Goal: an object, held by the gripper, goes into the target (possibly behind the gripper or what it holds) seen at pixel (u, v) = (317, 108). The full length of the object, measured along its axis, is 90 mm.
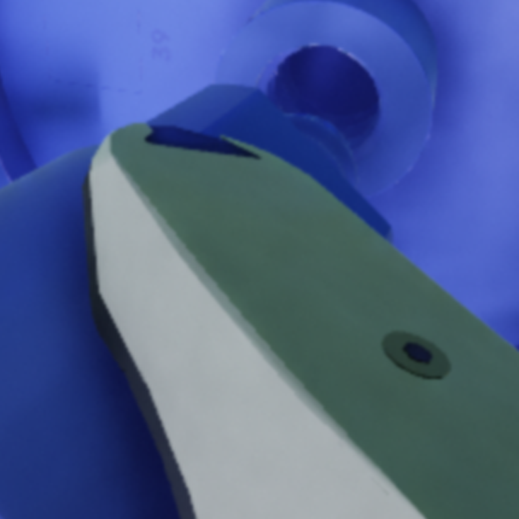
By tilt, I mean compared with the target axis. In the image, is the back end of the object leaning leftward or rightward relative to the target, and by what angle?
Leftward, 9°

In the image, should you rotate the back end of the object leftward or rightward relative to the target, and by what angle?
Rightward, 9°

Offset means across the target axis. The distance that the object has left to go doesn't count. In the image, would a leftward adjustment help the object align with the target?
Yes

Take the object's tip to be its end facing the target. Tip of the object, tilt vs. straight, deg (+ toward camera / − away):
-2°

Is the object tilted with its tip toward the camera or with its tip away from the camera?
It's tilted 2° with its tip away from the camera.
